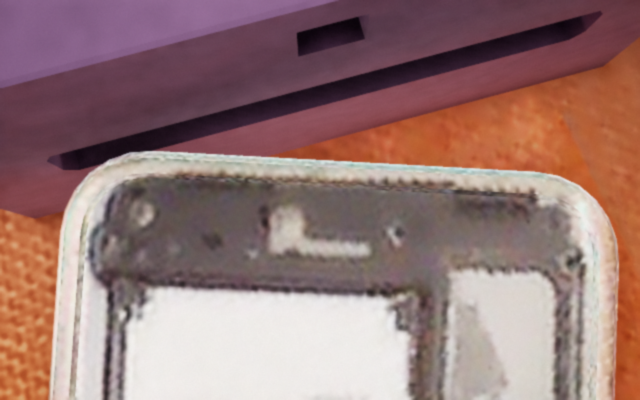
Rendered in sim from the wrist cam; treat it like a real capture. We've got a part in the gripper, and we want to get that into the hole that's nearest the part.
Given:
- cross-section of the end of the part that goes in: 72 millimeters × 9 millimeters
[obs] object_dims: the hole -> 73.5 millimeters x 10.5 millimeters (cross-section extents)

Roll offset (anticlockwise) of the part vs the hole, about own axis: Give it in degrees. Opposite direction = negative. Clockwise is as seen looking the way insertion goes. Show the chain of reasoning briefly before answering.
Across its leading end, its midline runs from (114, 151) to (570, 175)
Matched to the hole, that would run from (115, 151) to (571, 175)
So it's rolled about 0°
Answer: 0

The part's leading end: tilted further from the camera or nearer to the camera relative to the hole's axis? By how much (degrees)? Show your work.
If it were straight, the part would be seen about 81° from end-on
It's seen about 84° from end-on
Its back end leans 84 - 81 = 3° further from the camera, so its leading end points nearer to the camera
Answer: nearer, 3 deg

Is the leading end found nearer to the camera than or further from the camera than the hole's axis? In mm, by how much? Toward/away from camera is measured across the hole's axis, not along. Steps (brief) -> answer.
Leading end at (344, 163), hole at (328, 93)
Gap along the axis ≈ 9.2 mm
Pushed straight in, it lands at (325, 98)
Its miss has a component of 3.8 px further from the camera
Scale that way ≈ 1.87 px/mm
Offset = 3.8 / 1.87 = 2.0 mm
Answer: further, 2.0 mm

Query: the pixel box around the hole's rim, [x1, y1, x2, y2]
[41, 8, 608, 172]

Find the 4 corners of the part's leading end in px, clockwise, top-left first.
(105, 147), (583, 172), (559, 178), (122, 155)

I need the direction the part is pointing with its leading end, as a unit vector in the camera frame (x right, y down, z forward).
[0.05, -1.00, 0.05]

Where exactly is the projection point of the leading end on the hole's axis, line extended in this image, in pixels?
(347, 160)
